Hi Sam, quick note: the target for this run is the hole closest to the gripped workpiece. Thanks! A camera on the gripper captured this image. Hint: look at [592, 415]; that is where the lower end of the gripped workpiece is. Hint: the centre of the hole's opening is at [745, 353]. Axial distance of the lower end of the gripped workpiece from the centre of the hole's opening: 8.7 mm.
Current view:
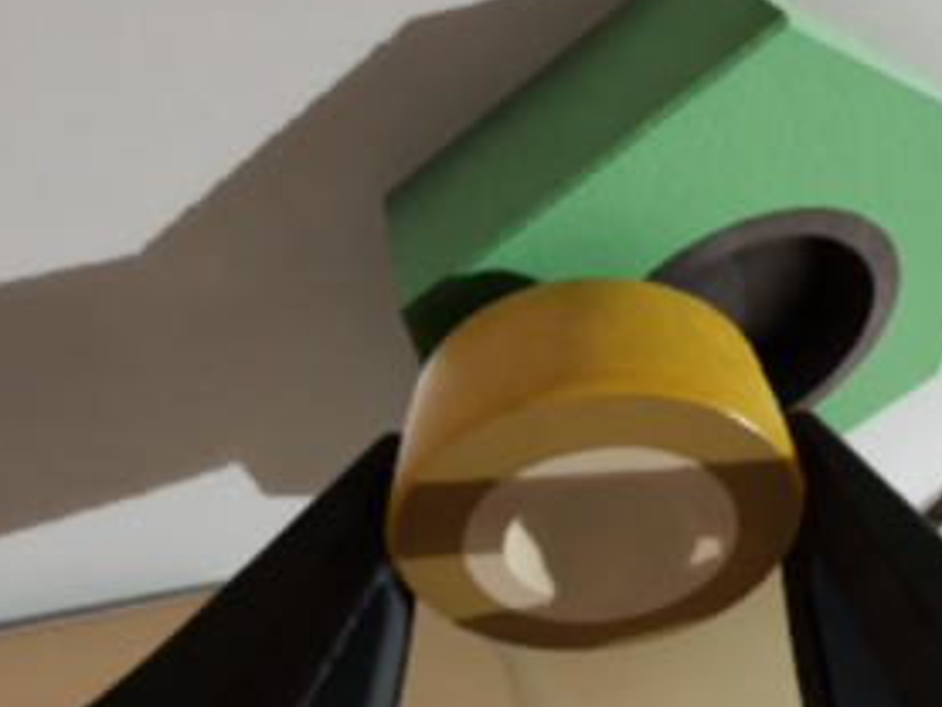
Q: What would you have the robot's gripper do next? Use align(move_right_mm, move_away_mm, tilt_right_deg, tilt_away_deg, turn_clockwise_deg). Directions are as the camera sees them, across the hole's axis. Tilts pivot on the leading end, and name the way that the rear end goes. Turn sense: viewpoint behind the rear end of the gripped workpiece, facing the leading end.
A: align(22.6, 16.5, 9, 14, 0)
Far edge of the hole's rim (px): [768, 421]
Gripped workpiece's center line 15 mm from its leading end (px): [601, 515]
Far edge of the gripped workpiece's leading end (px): [649, 513]
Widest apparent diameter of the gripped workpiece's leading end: 348 px
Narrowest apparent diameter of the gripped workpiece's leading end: 253 px
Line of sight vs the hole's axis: 56.6°
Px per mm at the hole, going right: 6.5
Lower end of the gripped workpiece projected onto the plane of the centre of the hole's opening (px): [573, 364]
